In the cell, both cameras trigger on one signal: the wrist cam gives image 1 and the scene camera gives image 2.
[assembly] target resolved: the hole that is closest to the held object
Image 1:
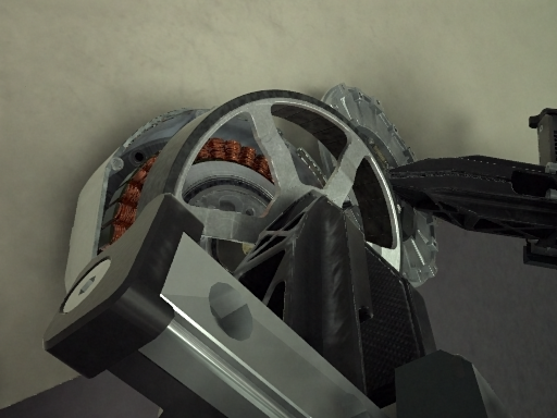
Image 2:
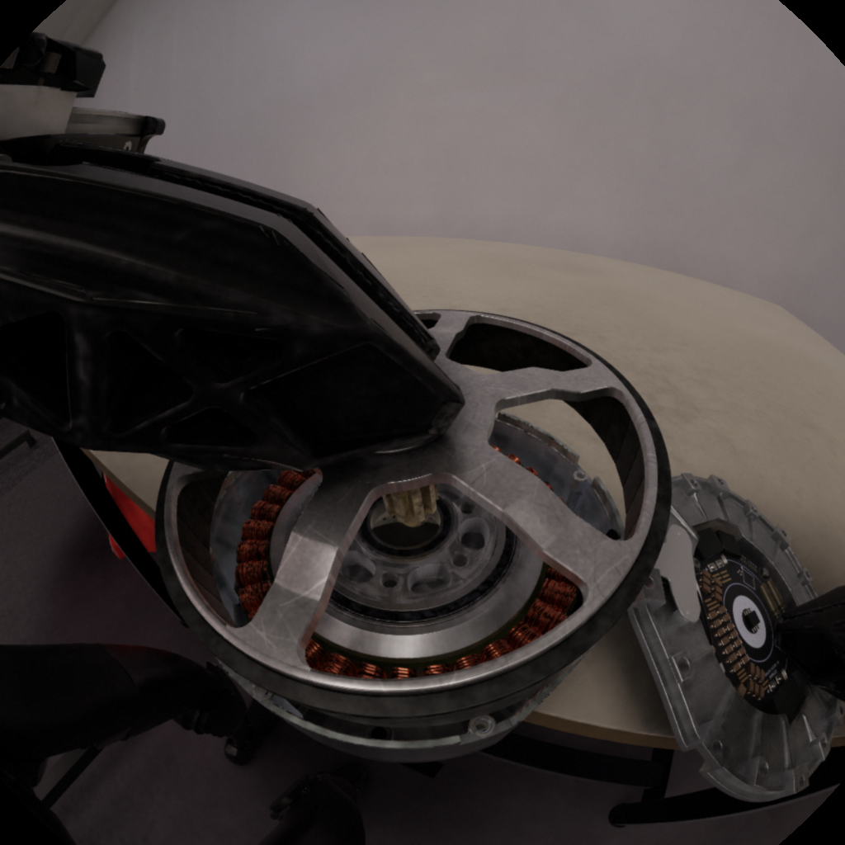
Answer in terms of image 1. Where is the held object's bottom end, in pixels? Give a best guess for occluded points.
[250, 246]
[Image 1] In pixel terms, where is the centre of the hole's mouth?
[239, 249]
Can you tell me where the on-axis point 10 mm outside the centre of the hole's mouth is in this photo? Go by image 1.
[256, 242]
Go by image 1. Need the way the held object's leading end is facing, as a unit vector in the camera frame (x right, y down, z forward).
[-0.60, 0.11, 0.79]
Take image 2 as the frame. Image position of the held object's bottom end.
[414, 514]
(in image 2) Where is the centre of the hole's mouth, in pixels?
[405, 519]
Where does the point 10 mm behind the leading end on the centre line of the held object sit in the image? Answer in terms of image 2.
[408, 484]
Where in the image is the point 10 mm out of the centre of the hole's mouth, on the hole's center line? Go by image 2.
[403, 485]
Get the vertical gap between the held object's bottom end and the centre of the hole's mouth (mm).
2.8 mm
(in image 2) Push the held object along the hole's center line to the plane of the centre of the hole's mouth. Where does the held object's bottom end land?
[414, 523]
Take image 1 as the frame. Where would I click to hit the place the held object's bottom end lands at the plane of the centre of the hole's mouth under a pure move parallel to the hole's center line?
[245, 248]
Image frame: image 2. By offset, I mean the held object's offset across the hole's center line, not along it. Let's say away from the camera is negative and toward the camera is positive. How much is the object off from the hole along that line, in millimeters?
+1.5 mm
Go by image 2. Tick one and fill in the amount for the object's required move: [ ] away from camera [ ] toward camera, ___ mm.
Away from camera, 1.5 mm
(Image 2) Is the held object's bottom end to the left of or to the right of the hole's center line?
Right
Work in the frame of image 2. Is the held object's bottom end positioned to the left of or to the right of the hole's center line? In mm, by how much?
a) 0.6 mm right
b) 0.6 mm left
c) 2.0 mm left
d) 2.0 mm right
d
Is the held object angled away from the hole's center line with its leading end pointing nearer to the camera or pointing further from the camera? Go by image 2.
Further
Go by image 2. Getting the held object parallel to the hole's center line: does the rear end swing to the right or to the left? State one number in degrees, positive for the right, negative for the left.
6
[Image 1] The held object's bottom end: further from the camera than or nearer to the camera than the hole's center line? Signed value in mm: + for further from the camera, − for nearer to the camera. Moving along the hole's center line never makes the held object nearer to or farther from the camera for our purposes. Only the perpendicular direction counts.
2.4
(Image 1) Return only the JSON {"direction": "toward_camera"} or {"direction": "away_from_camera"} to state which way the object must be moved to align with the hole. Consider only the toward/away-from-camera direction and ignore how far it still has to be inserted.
{"direction": "toward_camera"}
